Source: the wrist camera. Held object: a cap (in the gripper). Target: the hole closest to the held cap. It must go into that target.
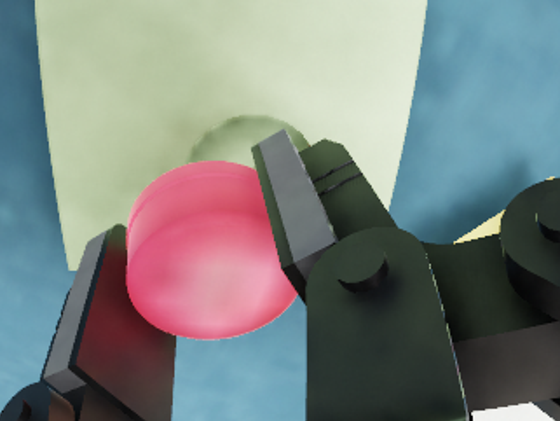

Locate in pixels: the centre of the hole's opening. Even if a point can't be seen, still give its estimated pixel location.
[251, 179]
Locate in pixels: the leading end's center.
[209, 229]
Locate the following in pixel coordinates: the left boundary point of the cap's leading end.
[129, 243]
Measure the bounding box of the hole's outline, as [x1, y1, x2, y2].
[183, 114, 317, 236]
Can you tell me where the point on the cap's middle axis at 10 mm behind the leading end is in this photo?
[214, 267]
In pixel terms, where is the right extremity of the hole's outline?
[317, 171]
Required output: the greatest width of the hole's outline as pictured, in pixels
134 px
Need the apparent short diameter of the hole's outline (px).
120 px
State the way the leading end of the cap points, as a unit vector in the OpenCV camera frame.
[-0.08, -0.67, 0.74]
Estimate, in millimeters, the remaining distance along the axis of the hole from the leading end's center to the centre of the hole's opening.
26 mm
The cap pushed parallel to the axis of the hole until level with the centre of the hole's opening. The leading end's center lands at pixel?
[207, 170]
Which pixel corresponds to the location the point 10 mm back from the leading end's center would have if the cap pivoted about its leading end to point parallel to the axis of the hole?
[210, 261]
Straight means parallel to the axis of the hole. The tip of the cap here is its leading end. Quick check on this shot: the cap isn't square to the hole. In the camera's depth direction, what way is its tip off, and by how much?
Toward the camera, 8°
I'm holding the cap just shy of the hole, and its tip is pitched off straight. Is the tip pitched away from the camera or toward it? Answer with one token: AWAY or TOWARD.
TOWARD
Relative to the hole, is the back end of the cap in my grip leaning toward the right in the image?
Yes
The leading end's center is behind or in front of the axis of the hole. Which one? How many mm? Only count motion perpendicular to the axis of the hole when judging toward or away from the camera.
in front, 4 mm
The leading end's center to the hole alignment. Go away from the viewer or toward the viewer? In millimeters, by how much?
away, 4 mm
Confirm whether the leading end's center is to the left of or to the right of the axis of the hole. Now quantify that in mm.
left, 10 mm
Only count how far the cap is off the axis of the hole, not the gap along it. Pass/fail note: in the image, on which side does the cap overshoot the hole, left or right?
Left
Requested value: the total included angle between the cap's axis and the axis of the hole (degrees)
9°
